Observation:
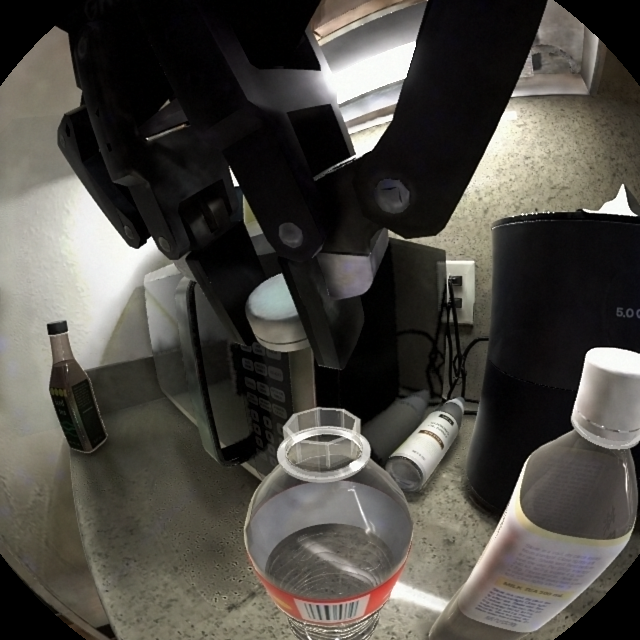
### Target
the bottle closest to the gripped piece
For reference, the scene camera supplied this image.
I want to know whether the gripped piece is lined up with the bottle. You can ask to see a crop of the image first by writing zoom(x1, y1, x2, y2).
zoom(200, 210, 470, 480)
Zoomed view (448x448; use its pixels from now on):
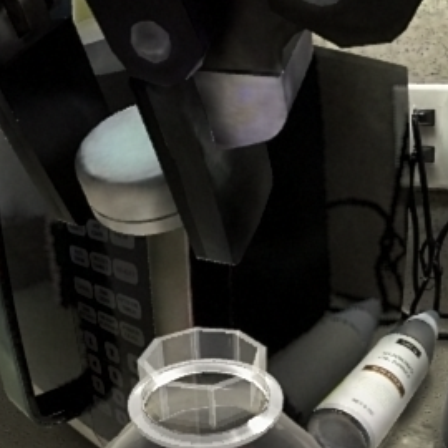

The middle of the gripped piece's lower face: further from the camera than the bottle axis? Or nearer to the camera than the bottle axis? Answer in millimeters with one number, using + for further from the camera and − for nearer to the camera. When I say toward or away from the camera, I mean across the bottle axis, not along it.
17

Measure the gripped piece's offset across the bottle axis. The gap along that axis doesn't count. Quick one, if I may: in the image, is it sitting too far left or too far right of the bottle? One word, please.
left

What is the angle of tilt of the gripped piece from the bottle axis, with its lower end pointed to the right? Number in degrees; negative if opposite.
12

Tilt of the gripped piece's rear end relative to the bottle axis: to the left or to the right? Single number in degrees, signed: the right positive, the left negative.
-12

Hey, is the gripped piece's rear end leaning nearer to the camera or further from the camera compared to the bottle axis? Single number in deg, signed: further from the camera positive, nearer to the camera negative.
-30

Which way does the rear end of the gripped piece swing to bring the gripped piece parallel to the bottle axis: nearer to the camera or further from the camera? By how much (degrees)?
Further, 30°
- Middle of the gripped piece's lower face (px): (160, 183)
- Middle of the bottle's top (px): (202, 354)
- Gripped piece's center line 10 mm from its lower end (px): (145, 142)
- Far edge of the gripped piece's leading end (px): (152, 145)
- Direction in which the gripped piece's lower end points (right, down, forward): [0.22, 0.75, 0.63]
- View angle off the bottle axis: 59°
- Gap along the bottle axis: 28 mm
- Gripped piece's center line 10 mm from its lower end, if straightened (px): (156, 132)
